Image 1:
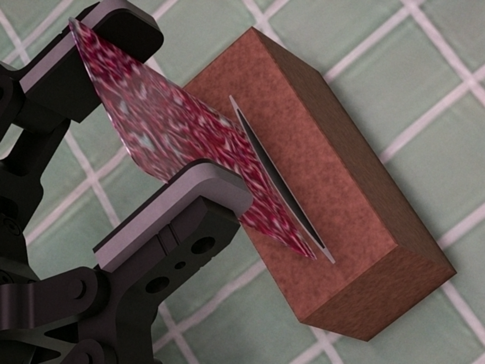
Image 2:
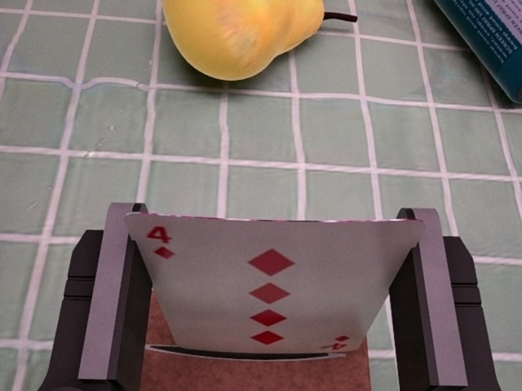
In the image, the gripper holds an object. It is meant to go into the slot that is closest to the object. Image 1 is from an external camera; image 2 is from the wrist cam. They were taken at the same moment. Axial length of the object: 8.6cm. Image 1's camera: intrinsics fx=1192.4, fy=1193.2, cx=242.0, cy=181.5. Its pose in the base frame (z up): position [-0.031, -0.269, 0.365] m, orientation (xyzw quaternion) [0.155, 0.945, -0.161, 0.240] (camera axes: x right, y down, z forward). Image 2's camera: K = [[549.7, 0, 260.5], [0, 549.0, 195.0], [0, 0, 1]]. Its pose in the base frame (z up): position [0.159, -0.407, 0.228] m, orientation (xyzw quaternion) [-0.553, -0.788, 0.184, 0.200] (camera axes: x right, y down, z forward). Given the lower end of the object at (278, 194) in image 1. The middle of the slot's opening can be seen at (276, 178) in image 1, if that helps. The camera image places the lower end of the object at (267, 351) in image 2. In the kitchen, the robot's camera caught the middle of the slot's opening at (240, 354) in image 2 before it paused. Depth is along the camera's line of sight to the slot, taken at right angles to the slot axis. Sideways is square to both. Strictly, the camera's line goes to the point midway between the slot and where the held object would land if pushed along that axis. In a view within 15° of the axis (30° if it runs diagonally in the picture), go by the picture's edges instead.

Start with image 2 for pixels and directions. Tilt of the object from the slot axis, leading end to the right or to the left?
Right
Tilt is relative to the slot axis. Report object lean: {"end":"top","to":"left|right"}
{"end":"top","to":"left"}
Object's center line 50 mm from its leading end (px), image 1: (182, 137)
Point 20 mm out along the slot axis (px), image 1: (244, 162)
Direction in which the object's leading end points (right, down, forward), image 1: [0.54, 0.31, 0.78]
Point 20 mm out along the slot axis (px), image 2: (245, 336)
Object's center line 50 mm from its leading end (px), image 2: (270, 292)
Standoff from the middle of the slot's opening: 6.3 mm
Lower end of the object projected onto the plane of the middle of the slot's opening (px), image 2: (265, 356)
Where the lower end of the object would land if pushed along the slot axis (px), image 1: (288, 198)
